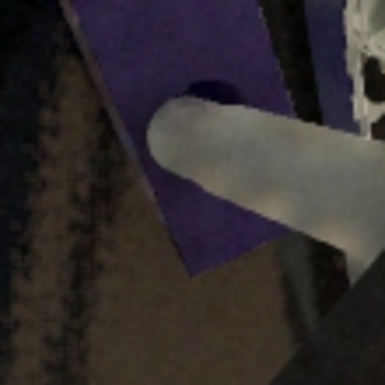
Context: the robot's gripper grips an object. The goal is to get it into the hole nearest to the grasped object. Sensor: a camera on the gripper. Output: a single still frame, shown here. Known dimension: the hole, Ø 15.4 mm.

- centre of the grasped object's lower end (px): (182, 134)
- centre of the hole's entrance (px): (208, 120)
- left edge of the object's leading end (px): (145, 142)
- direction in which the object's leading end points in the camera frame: [-0.60, -0.16, 0.78]
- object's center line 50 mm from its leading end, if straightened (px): (278, 277)
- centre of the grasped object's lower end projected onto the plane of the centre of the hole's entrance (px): (165, 108)
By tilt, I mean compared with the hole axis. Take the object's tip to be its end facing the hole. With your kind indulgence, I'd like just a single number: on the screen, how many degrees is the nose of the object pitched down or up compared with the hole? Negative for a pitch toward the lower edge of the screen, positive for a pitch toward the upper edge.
-10°
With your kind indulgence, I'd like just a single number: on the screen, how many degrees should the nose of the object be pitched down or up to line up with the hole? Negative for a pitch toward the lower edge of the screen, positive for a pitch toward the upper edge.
+10°
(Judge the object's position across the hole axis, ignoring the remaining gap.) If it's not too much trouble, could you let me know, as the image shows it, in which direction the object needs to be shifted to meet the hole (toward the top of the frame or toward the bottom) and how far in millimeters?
Toward the bottom of the frame, 4 mm
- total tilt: 16°
